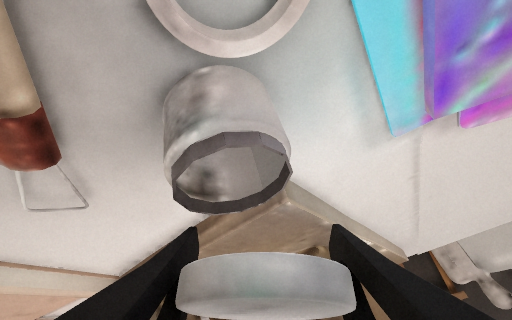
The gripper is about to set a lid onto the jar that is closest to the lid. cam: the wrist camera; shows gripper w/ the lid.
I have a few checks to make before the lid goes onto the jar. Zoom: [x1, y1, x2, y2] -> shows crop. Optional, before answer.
[100, 40, 380, 320]
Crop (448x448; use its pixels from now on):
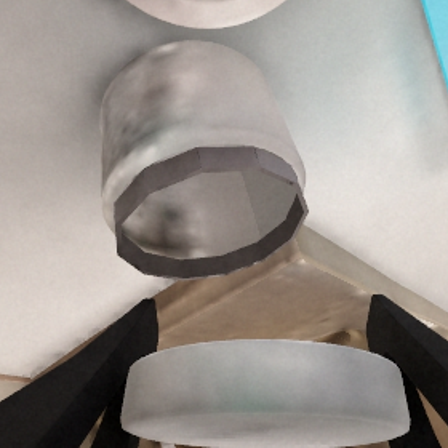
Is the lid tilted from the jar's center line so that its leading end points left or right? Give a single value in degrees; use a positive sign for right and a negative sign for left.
+14
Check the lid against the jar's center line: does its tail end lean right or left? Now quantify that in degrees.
14 deg left
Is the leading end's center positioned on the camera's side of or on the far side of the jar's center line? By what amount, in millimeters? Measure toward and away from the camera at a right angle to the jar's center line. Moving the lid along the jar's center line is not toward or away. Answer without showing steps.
5 mm to the far side
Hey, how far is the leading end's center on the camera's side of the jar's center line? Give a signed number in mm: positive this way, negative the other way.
-5
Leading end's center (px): (263, 381)
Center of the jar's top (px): (215, 232)
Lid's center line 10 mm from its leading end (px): (263, 431)
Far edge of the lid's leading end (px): (267, 405)
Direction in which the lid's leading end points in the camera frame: [0.01, -0.79, 0.61]
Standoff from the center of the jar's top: 39 mm
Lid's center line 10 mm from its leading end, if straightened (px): (275, 429)
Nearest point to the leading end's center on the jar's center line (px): (247, 379)
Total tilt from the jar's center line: 14 deg
